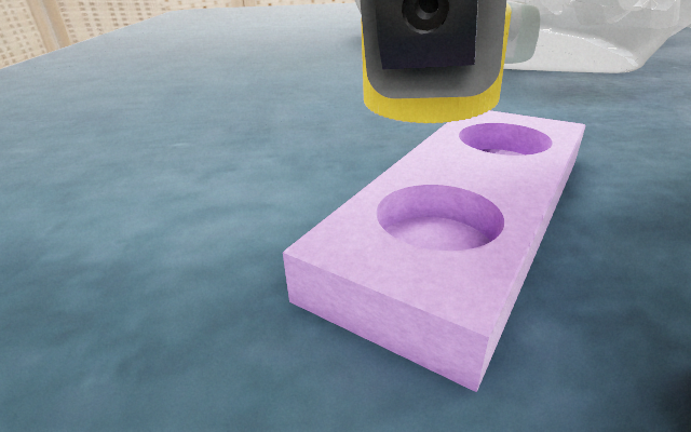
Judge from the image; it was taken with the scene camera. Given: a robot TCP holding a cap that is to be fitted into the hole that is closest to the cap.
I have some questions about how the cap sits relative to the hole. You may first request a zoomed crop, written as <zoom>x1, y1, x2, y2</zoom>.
<zoom>270, 10, 580, 320</zoom>
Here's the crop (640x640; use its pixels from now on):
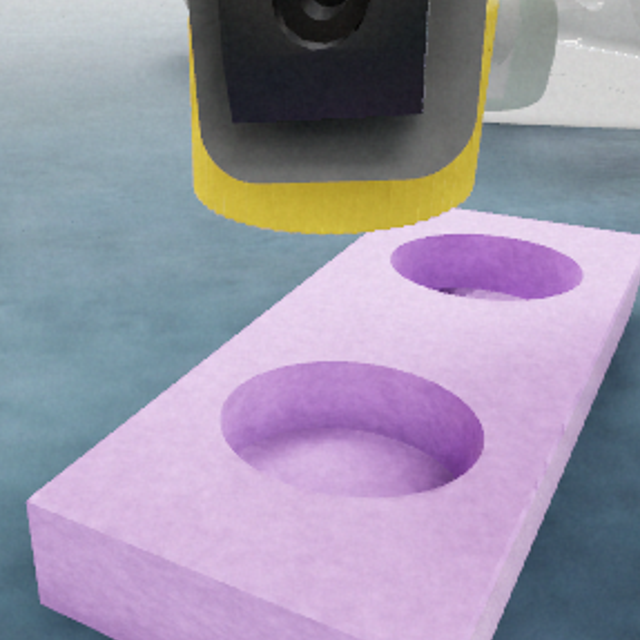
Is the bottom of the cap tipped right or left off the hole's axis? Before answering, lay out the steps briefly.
Bottom at [329, 182]
10 mm back along its center line: [334, 85]
If it were straight, that would be at [337, 84]
The difference has a component of 2.6 px left
At about 9.97 px/mm, that's 2.6 / 9.97 = 0.3 mm
Its rear end leans asin(0.3 / 10) = 2° that way, so its bottom points right
Answer: right
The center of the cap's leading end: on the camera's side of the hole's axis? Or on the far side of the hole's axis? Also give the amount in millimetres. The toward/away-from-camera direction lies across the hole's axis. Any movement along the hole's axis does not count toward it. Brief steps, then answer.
Bottom at [329, 182], hole at [348, 420]
Gap along the axis ≈ 29.7 mm
Pushed straight in, it lands at [311, 415]
Its miss has a component of 2.0 px away from the camera
Scale that way ≈ 4.08 px/mm
Offset = 2.0 / 4.08 = 0.5 mm
Answer: far side, 0.5 mm
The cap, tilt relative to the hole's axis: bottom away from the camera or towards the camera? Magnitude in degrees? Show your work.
If it were straight, the cap would be seen about 74° from end-on
It's seen about 70° from end-on
Its rear end leans 74 - 70 = 4° towards the camera, so its bottom points away from the camera
Answer: away, 4°
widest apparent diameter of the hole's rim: 265 px
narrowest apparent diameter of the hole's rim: 135 px
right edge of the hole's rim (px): [484, 432]
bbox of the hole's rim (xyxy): [219, 361, 484, 498]
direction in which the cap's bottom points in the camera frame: [0.07, 0.81, 0.58]
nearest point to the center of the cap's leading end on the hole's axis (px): [373, 184]
